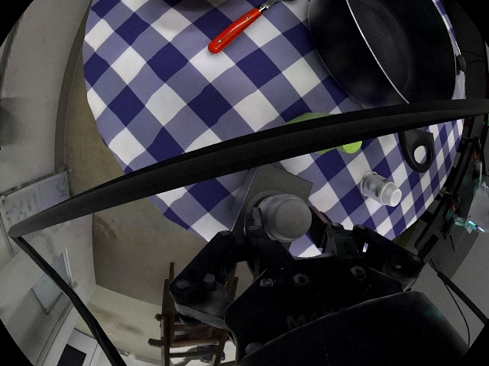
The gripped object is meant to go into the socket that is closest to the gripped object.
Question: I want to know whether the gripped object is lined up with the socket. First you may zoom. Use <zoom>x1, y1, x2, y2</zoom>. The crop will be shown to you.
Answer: <zoom>220, 150, 330, 260</zoom>
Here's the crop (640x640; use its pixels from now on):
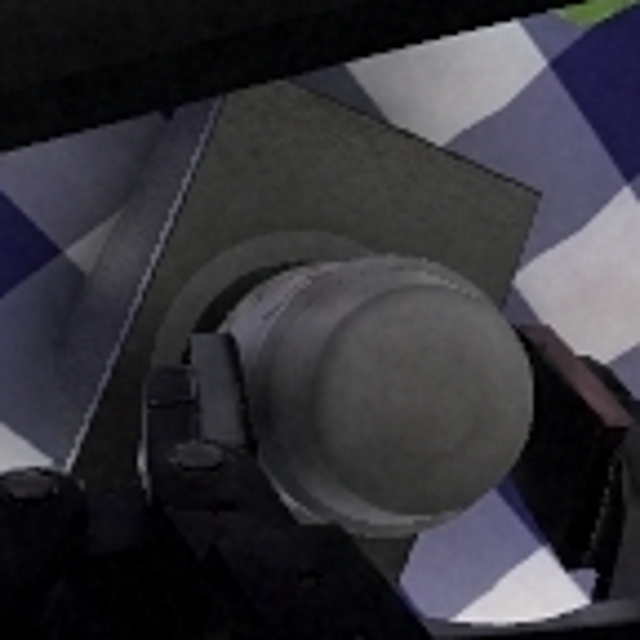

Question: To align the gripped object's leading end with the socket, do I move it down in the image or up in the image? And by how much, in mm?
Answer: 1 mm up

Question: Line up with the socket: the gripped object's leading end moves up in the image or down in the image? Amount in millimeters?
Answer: 1 mm up

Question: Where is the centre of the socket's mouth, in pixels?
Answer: (302, 383)

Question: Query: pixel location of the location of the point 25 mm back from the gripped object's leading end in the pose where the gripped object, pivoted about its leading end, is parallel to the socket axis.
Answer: (370, 395)

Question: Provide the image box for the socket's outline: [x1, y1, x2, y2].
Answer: [180, 260, 417, 504]

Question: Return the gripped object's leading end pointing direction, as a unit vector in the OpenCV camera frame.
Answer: [0.00, 0.15, 0.99]

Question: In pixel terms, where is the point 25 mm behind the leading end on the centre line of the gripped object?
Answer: (356, 392)

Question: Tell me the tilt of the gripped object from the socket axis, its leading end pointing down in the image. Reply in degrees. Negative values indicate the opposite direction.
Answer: 1

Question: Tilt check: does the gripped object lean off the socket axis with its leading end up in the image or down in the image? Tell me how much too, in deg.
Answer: 1° down

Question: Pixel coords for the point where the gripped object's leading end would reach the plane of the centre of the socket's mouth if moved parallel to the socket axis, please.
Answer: (312, 386)

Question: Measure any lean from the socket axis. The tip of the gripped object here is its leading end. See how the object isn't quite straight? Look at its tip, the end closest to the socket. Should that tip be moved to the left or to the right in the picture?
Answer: Left

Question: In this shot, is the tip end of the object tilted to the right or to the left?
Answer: It's tilted to the right.

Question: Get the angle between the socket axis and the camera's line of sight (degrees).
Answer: 14

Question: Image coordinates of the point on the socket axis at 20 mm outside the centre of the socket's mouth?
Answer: (329, 387)

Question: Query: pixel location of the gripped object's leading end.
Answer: (330, 389)

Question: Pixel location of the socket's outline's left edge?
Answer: (179, 384)

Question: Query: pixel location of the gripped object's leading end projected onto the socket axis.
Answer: (319, 385)
